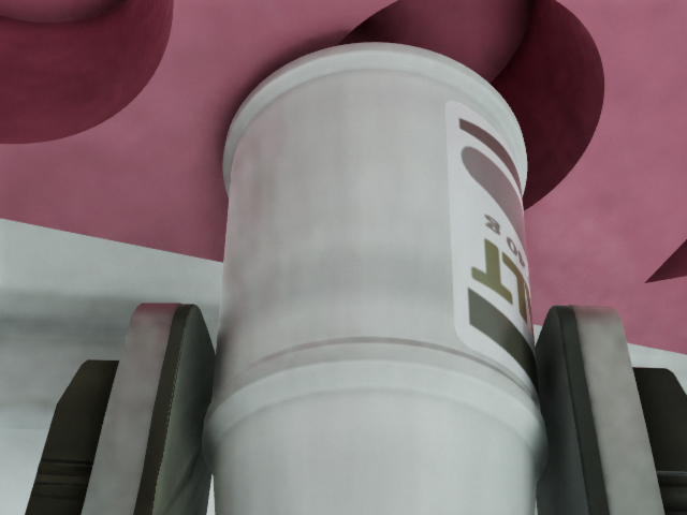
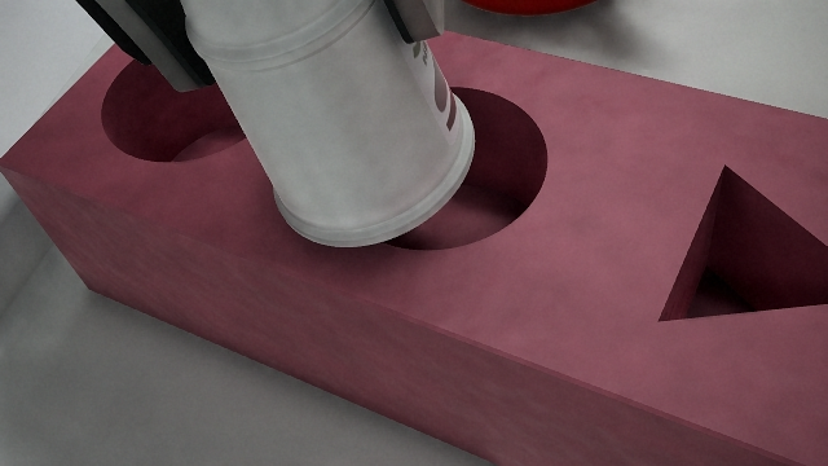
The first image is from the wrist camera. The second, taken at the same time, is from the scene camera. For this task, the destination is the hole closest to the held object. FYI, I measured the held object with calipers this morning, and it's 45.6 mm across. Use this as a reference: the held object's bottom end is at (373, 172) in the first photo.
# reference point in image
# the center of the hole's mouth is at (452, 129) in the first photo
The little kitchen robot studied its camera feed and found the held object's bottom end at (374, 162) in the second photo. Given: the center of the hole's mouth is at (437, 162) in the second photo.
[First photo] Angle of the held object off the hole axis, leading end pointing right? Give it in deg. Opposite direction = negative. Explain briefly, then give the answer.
Leading end at (373, 172)
50 mm back along its center line: (367, 471)
If it were straight, that would be at (448, 464)
The difference has a component of 78.6 px left
At about 9.17 px/mm, that's 78.6 / 9.17 = 8.6 mm
Its rear end leans asin(8.6 / 50) = 10° that way, so its leading end points right
Final answer: 10

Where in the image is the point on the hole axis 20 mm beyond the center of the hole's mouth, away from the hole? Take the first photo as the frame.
(485, 214)

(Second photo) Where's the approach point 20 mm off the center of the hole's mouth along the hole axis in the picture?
(425, 96)

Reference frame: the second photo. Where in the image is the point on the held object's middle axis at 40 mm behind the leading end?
(298, 22)

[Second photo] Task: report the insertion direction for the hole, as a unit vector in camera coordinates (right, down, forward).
[0.14, 0.61, 0.78]

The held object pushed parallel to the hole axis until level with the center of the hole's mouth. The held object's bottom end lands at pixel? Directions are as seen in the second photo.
(377, 176)

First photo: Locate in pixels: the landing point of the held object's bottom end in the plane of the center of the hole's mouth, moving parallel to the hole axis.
(368, 153)
